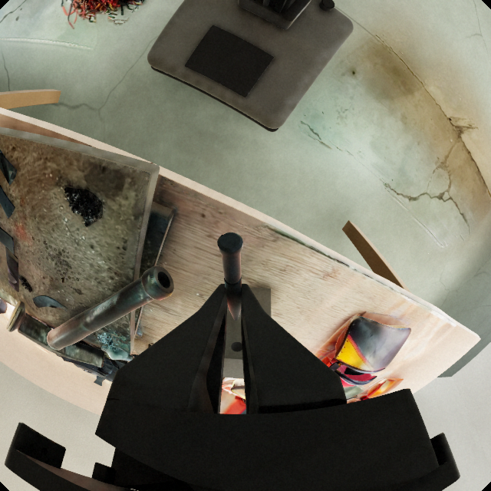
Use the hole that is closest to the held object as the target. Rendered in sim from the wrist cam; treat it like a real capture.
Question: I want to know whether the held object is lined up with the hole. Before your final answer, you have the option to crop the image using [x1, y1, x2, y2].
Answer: [180, 260, 290, 370]
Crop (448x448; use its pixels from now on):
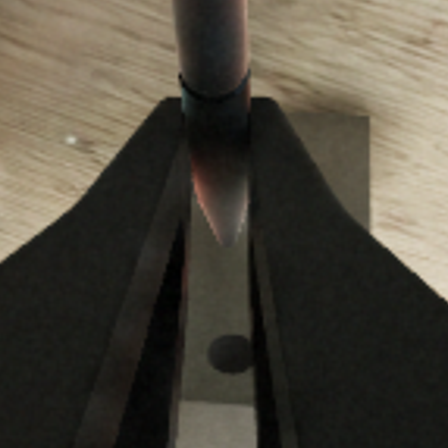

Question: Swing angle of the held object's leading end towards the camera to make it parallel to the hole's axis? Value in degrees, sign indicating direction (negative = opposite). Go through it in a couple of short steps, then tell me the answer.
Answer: If it were straight, the held object would be seen about 41° from end-on
It's seen about 20° from end-on
Its tail end leans 41 - 20 = 21° towards the camera, so its leading end points away from the camera
Answer: 21

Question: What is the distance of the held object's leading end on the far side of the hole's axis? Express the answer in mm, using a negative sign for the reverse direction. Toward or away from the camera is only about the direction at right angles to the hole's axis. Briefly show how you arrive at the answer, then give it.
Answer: Leading end at (227, 238), hole at (231, 354)
Gap along the axis ≈ 32.9 mm
Pushed straight in, it lands at (231, 354)
Its miss has a component of 0.2 px towards the camera
Scale that way ≈ 4.49 px/mm
Offset = 0.2 / 4.49 = 0.0 mm
Answer: 0.0

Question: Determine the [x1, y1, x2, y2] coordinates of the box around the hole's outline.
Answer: [206, 334, 256, 374]

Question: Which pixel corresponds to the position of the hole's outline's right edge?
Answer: (257, 353)

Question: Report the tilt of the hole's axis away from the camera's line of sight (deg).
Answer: 34°

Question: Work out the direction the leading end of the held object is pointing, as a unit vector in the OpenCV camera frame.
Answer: [-0.01, 0.61, 0.79]
